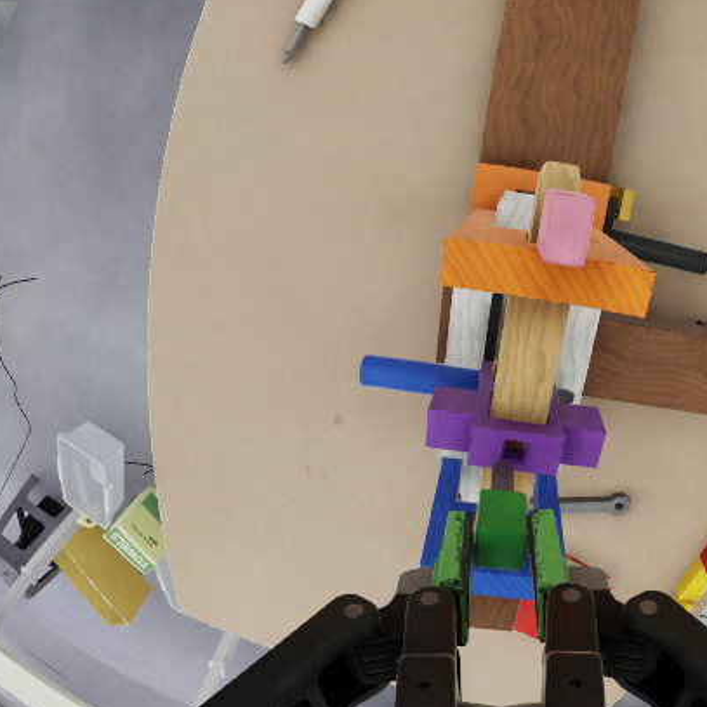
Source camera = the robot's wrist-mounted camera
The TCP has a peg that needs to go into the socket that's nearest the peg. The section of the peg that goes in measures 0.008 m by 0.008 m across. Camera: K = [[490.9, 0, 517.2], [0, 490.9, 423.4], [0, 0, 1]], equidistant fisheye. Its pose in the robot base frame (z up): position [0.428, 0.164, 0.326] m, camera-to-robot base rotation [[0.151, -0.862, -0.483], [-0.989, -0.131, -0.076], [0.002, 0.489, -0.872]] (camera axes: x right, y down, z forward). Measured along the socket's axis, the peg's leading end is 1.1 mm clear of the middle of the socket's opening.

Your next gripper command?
Tilt the peg's tail end 5 deg away from the camera, pivoting on its leading end. Twist it 2 deg clockwise, as seen from its tail end. Shift the peg 5 mm right and 7 mm toward the camera. Then slide it straight in.
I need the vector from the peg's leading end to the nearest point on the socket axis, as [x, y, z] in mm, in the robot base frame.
[7.3, -4.1, 0.0]
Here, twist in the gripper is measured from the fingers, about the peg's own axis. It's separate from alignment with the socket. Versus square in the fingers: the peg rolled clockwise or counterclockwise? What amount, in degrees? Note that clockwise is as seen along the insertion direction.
Clockwise, 6 deg
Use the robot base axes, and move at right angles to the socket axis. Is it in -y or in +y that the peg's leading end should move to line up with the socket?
-y
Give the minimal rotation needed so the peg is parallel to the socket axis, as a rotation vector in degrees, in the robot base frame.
[0, -5, 0]
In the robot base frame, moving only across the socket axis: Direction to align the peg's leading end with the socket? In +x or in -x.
+x
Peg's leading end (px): [502, 467]
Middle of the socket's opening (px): [515, 451]
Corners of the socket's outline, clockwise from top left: [505, 440], [529, 443], [525, 463], [501, 460]
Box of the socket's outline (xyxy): [501, 440, 529, 463]
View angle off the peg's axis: 30 deg
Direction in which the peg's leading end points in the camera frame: [-0.02, -0.42, 0.91]
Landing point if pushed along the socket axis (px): [502, 466]
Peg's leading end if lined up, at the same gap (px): [515, 453]
